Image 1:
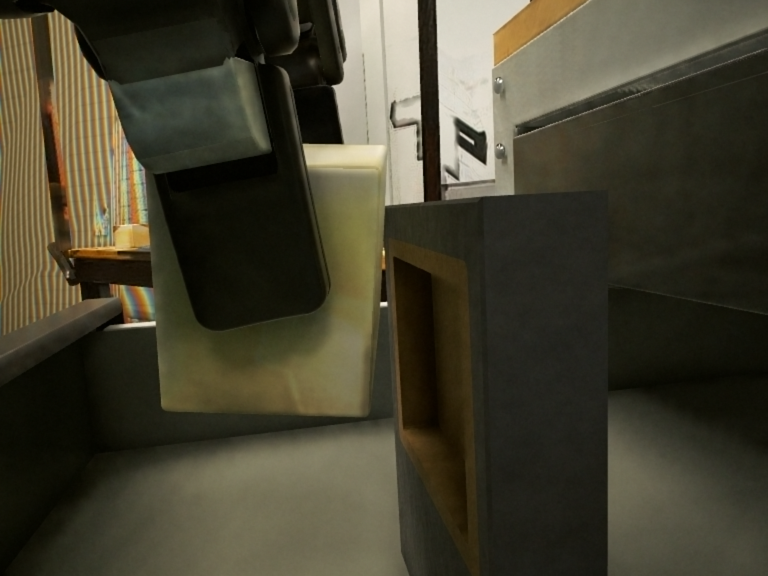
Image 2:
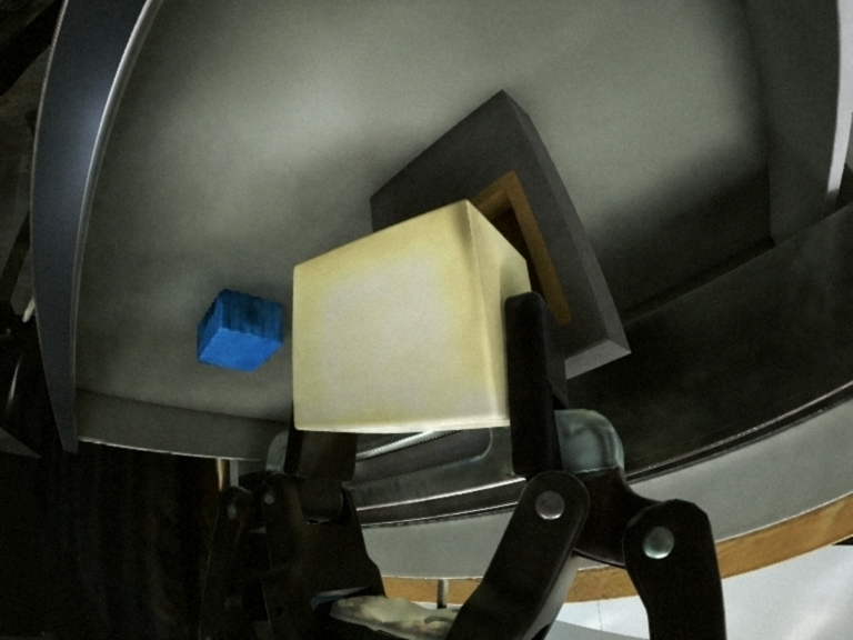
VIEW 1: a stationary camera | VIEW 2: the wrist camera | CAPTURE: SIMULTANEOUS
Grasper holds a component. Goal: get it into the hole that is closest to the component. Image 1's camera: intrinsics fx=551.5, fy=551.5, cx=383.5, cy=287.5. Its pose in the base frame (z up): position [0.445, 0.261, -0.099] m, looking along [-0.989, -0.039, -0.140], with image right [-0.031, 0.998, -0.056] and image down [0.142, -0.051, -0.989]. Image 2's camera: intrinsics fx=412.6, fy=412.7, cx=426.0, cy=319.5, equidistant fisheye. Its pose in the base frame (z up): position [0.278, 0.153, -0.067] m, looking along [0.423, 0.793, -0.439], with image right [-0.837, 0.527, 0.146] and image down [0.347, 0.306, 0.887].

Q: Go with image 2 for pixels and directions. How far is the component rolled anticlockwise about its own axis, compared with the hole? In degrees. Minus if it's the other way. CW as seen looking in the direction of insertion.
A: -10
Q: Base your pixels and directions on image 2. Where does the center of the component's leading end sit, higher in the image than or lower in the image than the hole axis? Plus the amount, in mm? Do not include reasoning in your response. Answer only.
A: 20.7 mm lower
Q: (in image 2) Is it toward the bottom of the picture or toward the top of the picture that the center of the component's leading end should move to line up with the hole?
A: up
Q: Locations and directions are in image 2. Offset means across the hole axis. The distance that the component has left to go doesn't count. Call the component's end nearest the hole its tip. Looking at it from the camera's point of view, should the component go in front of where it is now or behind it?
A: behind
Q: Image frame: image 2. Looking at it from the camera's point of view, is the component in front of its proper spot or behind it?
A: front
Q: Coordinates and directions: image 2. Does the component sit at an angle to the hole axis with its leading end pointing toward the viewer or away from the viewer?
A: away
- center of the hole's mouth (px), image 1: [423, 373]
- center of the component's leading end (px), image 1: [380, 260]
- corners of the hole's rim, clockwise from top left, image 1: [393, 256], [458, 280], [468, 546], [402, 428]
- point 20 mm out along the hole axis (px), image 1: [335, 382]
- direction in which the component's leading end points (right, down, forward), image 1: [1.00, 0.05, -0.01]
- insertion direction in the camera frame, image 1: [0.98, -0.08, 0.17]
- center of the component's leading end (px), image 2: [453, 353]
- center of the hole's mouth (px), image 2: [457, 284]
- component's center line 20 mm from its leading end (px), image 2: [416, 342]
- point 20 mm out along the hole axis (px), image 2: [415, 265]
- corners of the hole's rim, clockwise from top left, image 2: [393, 265], [506, 185], [550, 313], [409, 380]
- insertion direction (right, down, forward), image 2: [0.69, 0.23, 0.69]
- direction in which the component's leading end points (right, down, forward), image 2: [0.52, 0.21, 0.83]
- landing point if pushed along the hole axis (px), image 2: [470, 357]
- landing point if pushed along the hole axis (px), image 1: [418, 257]
